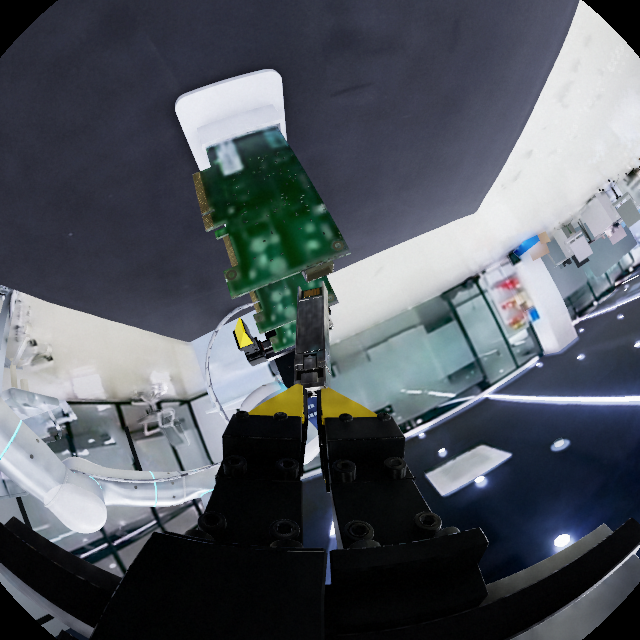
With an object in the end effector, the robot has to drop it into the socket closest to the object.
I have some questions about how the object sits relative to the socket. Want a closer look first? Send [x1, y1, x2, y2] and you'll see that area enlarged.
[260, 250, 400, 390]
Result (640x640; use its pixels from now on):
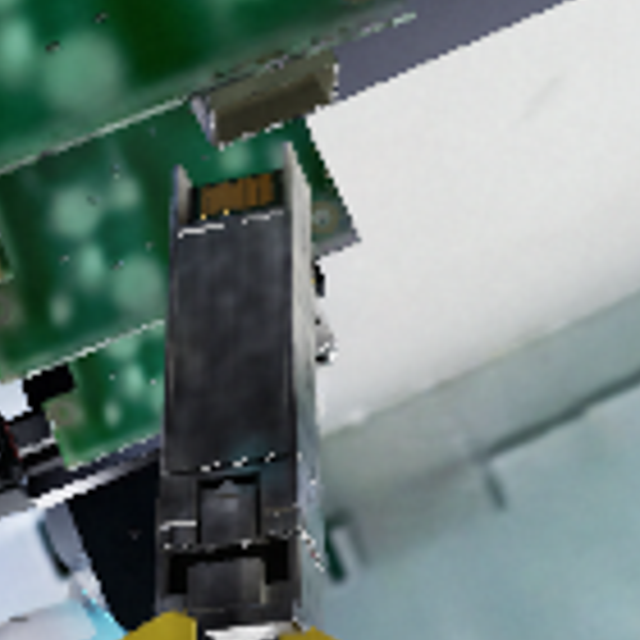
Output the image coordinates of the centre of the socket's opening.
(274, 106)
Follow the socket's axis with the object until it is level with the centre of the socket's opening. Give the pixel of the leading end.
(226, 140)
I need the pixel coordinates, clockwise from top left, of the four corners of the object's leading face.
(171, 160), (290, 135), (310, 185), (195, 207)
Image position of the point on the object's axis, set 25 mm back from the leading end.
(241, 357)
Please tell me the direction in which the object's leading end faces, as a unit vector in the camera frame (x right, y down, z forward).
[-0.01, -0.81, 0.58]
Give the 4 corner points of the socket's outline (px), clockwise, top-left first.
(214, 110), (334, 65), (329, 103), (216, 146)
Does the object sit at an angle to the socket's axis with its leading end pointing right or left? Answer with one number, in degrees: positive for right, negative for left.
+17.3
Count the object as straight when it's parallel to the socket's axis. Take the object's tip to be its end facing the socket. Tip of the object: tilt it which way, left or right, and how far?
17.3° to the left
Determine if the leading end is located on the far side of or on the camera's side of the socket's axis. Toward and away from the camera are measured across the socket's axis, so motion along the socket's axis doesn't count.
Far side
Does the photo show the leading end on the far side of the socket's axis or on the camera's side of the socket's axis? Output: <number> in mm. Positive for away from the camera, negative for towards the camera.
+3.2
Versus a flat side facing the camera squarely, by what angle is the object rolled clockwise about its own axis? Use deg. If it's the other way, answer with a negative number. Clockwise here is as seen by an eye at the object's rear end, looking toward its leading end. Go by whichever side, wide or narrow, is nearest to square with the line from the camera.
-16.9
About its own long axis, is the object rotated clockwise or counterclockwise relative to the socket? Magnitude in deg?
12.2° counterclockwise
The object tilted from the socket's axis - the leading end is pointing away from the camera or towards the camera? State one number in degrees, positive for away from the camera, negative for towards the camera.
+24.5
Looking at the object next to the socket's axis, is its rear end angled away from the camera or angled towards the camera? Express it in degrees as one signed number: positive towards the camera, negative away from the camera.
+24.5
